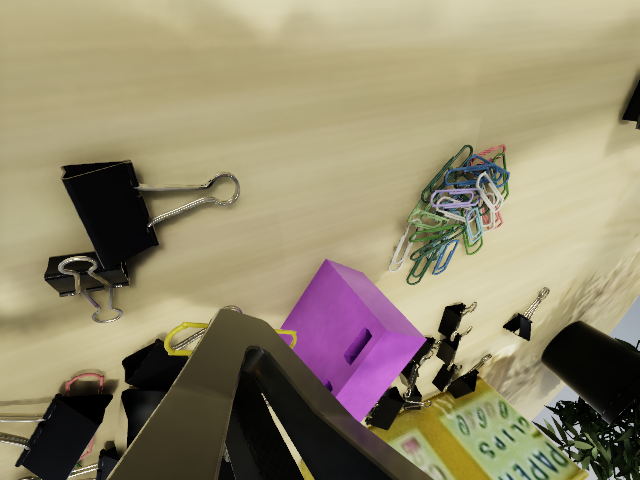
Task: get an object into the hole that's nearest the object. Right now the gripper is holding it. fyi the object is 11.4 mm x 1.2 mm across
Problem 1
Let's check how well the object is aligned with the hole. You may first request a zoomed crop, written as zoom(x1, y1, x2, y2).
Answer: zoom(240, 260, 390, 410)
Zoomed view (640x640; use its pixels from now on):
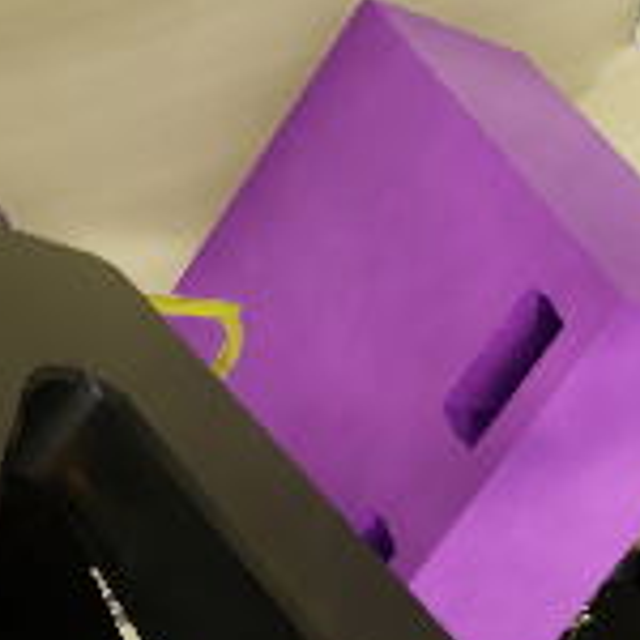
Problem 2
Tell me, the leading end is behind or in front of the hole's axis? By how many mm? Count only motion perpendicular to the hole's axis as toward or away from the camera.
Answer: 2 mm behind
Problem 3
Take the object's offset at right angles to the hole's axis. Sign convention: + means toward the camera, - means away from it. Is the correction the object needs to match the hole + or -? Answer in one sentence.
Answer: The correction is +.
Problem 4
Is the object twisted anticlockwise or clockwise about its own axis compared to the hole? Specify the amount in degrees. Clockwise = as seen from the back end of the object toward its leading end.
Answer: 3° anticlockwise
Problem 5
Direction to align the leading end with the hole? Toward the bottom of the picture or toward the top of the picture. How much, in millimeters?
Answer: 3 mm up
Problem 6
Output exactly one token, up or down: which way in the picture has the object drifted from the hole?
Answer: down
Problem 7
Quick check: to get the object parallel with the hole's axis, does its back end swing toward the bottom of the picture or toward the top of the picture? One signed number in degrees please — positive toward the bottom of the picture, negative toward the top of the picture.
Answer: -4
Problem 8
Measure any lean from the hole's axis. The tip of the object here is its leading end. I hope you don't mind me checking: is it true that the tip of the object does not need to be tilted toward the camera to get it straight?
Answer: No
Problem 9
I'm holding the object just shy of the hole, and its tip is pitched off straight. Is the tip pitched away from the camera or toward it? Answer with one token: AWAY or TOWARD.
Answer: AWAY
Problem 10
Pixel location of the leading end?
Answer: (230, 364)
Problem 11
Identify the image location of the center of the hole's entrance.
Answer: (501, 366)
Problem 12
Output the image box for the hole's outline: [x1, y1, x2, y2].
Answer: [438, 278, 567, 455]
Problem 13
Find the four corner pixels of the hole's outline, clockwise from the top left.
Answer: (533, 278), (567, 322), (468, 455), (438, 408)
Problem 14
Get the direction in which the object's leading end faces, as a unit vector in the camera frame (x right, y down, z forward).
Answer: [0.67, 0.27, 0.69]
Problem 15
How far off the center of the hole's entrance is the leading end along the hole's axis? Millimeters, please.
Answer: 28 mm
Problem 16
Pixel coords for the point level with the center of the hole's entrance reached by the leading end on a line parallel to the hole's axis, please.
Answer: (478, 396)
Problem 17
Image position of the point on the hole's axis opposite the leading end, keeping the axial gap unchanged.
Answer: (255, 328)
